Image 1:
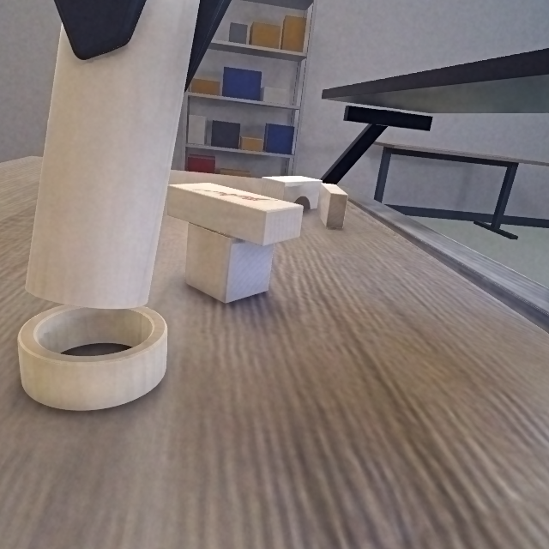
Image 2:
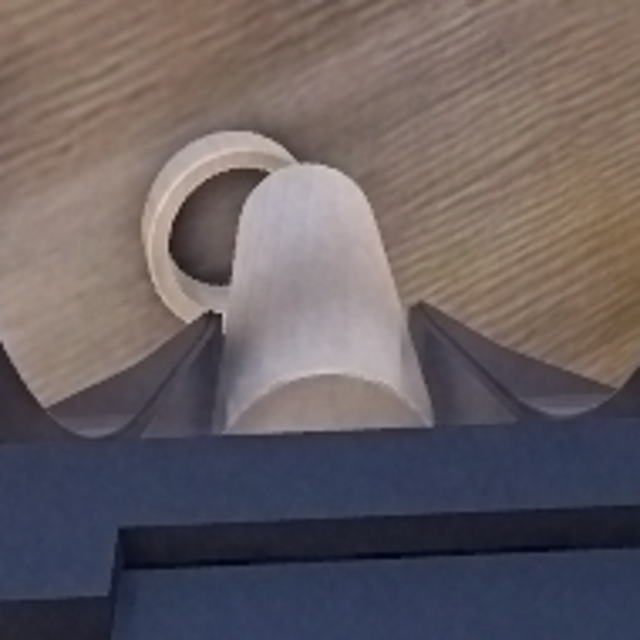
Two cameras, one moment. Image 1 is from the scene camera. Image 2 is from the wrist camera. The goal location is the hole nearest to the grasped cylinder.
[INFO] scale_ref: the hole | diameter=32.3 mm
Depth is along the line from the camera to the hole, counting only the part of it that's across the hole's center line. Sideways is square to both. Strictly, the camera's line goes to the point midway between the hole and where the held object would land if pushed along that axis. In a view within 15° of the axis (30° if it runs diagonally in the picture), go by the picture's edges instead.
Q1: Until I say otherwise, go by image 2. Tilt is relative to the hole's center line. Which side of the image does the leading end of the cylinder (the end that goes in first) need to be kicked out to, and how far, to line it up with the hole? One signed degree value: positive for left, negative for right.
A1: 11°
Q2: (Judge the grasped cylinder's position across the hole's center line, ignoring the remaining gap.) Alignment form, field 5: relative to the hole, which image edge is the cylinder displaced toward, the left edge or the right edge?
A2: Right edge
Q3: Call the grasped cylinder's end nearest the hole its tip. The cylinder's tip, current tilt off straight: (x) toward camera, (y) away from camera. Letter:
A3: y
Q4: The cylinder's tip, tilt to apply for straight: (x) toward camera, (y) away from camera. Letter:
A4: x
